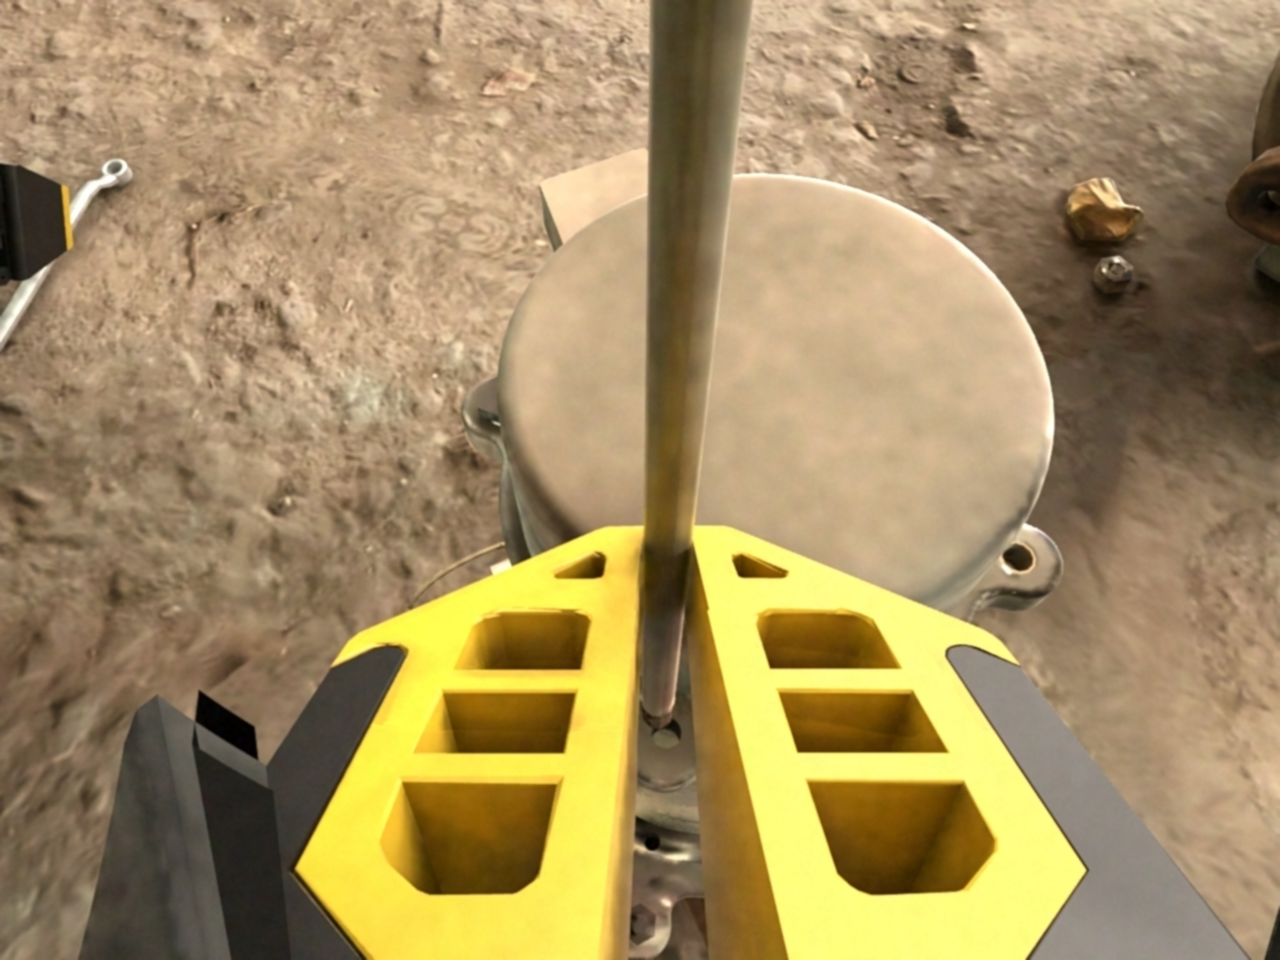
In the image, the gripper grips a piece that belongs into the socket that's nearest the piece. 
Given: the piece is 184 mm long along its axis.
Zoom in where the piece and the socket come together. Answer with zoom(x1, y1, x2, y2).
zoom(560, 630, 740, 810)
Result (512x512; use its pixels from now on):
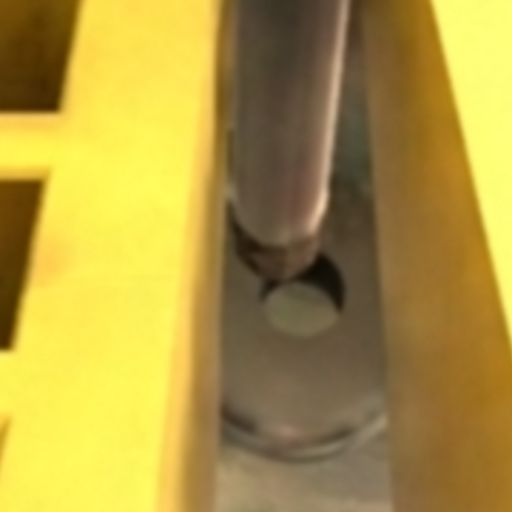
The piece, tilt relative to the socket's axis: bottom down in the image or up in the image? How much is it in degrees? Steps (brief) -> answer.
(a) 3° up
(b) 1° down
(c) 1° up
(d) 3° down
Bottom at (276,239)
30 mm back along its center line: (287,62)
If it were straight, that would be at (286,88)
The difference has a component of 26.5 px up in the image
At about 19.32 px/mm, that's 26.5 / 19.32 = 1.4 mm
Its top leans asin(1.4 / 30) = 3° that way, so its bottom points down in the image
So: d
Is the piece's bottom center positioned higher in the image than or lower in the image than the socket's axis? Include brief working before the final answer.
Bottom at (276,239), socket at (302,291)
Gap along the axis ≈ 22.6 mm
Pushed straight in, it lands at (270,322)
Its miss has a component of 30.8 px down in the image
Scale that way ≈ 14.81 px/mm
Offset = 30.8 / 14.81 = 2.1 mm
So: lower
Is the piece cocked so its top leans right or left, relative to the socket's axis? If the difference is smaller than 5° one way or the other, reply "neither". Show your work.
Bottom at (276,239)
30 mm back along its center line: (287,62)
If it were straight, that would be at (286,88)
The difference has a component of 1.2 px right
At about 19.88 px/mm, that's 1.2 / 19.88 = 0.1 mm
Its top leans asin(0.1 / 30) = 0° that way
So: neither
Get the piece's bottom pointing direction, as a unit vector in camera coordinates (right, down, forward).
[0.00, 0.52, 0.85]
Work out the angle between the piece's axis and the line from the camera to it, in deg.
17
